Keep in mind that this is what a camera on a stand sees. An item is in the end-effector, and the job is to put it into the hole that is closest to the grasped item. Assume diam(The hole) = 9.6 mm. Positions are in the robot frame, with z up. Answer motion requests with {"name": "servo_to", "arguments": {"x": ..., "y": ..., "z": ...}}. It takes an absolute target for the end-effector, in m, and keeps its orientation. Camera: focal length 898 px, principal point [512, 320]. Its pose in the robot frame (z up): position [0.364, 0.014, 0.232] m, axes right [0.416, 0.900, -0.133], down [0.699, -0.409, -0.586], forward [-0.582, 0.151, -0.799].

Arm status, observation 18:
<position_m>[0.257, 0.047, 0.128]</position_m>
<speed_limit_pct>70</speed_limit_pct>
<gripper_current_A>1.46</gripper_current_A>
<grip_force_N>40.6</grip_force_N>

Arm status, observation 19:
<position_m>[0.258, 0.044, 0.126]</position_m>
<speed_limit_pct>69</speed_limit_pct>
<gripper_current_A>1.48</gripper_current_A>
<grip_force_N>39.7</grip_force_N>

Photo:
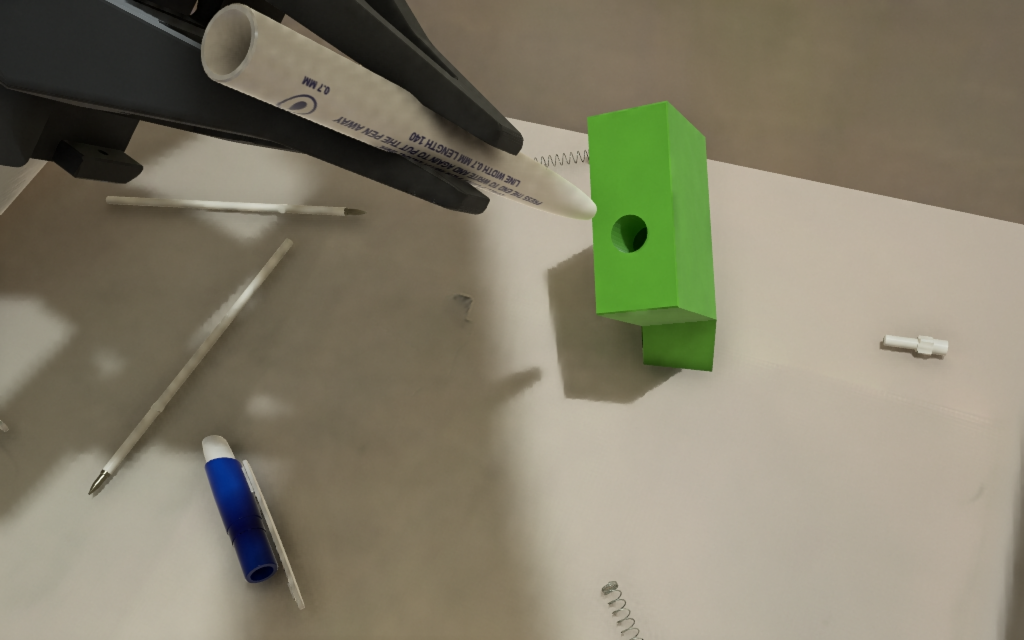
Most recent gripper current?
1.48 A

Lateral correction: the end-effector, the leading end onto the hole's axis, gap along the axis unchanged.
{"name": "servo_to", "arguments": {"x": 0.260, "y": 0.044, "z": 0.126}}

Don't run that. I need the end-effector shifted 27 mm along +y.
{"name": "servo_to", "arguments": {"x": 0.258, "y": 0.071, "z": 0.126}}

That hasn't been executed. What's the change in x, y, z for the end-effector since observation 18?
[0.001, -0.003, -0.002]
